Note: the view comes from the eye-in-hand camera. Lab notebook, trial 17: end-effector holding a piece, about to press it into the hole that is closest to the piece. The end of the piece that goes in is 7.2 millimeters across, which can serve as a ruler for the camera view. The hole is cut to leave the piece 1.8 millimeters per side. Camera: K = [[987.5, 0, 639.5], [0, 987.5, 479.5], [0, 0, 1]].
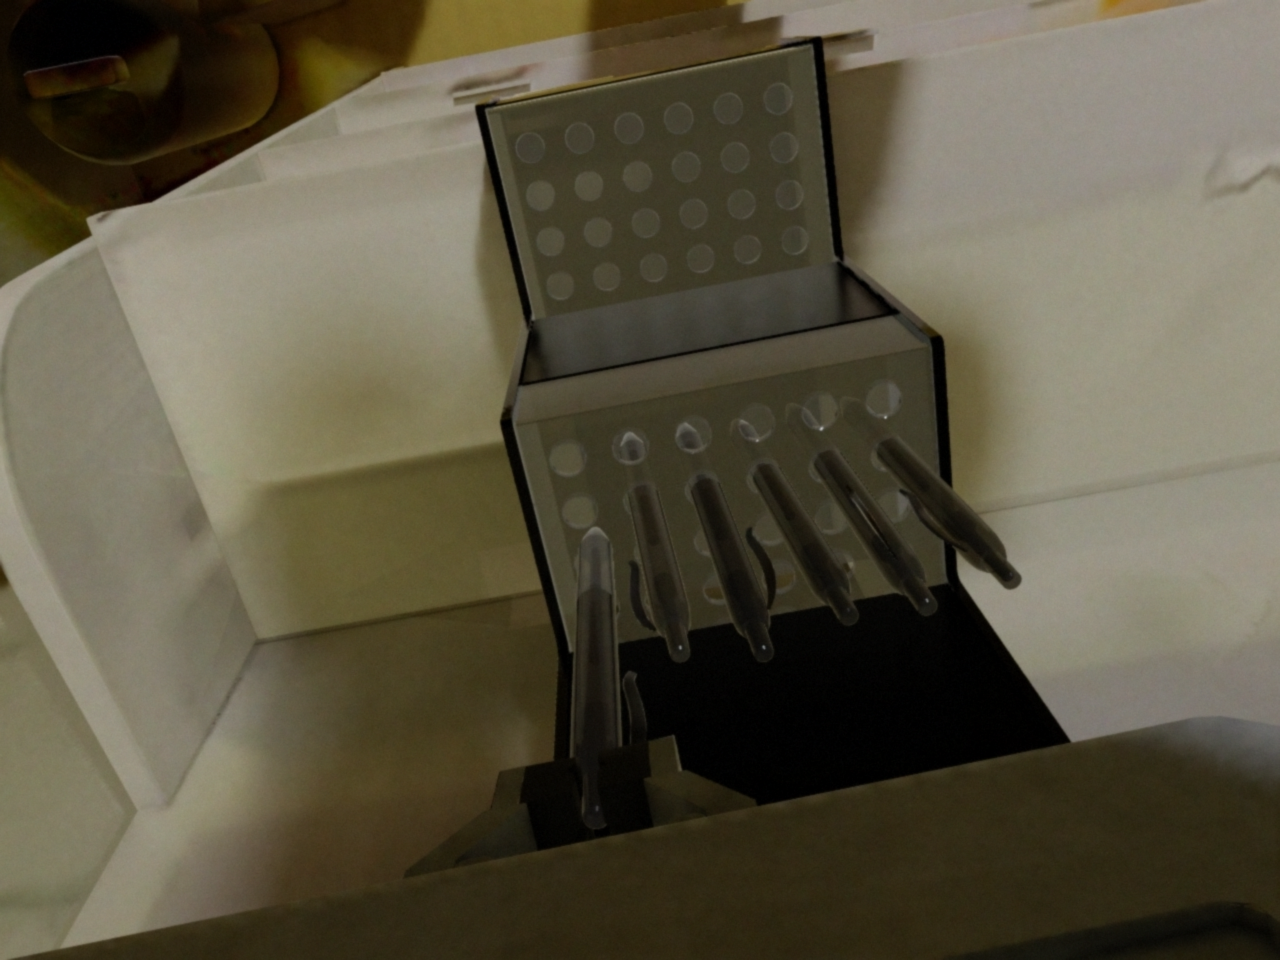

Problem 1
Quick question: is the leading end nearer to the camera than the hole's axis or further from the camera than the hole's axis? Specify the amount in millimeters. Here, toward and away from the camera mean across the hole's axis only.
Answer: 0.3 mm nearer
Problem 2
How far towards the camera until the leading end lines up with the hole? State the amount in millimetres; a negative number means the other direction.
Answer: -0.3
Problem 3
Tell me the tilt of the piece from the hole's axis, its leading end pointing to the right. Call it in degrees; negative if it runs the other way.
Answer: 0
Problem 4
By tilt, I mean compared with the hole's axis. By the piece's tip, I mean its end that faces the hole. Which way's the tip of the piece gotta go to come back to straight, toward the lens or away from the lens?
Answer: Toward
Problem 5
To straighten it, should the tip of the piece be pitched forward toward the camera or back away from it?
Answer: The tip should be pitched forward toward the camera.
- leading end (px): (595, 531)
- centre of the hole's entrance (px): (580, 512)
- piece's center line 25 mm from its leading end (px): (595, 562)
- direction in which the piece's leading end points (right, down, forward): [-0.04, -0.31, 0.95]
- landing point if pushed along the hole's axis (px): (595, 512)
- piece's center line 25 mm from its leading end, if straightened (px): (596, 571)
